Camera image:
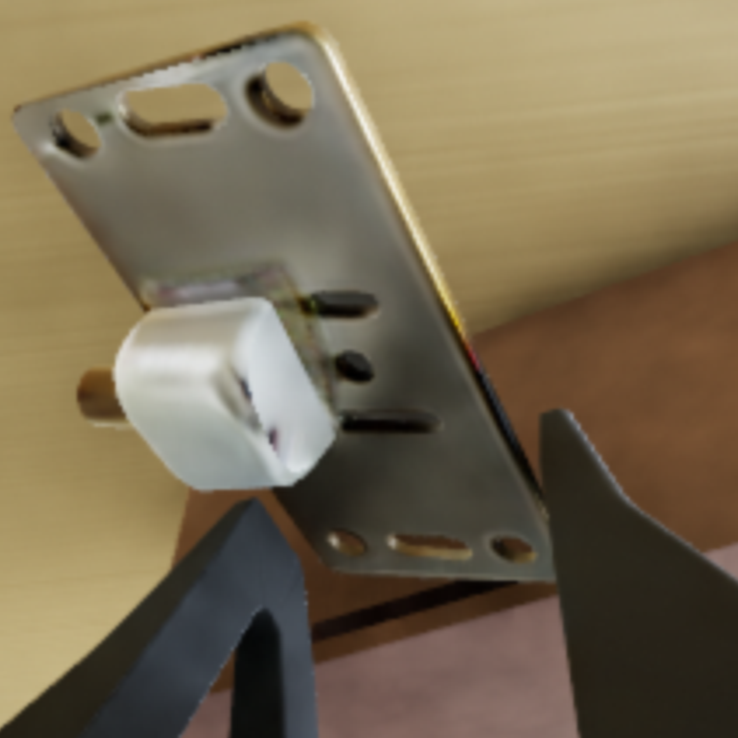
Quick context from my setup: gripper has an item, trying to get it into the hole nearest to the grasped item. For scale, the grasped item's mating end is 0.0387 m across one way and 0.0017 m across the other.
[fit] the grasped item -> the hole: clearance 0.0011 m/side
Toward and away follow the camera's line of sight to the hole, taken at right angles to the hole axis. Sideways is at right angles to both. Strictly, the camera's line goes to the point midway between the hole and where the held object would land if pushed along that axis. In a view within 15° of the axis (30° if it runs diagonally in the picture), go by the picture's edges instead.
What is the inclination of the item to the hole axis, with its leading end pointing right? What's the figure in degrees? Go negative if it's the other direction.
-4
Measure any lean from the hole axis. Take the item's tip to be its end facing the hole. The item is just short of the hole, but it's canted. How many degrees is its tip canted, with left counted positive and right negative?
+4°
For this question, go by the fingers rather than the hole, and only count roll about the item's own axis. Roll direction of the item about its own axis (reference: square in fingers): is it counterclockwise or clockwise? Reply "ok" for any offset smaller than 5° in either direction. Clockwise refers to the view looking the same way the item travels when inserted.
clockwise
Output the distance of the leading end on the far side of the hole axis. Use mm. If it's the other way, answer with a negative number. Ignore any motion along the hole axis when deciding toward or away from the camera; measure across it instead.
-8.1
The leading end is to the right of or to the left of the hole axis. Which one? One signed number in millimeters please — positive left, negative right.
-3.2
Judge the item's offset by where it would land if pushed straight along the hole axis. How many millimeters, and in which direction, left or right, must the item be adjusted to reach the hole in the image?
3.2 mm, left
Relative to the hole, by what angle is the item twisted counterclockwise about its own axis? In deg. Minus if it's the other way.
-21
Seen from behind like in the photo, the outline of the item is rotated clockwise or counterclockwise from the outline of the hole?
clockwise
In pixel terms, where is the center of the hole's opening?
[433, 597]
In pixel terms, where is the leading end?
[446, 576]
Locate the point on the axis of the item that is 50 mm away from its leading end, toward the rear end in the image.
[274, 276]
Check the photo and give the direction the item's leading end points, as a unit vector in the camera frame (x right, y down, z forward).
[0.30, 0.65, 0.70]
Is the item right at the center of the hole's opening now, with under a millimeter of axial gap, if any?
no
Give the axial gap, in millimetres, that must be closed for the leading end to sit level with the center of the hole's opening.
10.0 mm
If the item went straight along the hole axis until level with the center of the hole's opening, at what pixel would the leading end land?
[475, 617]
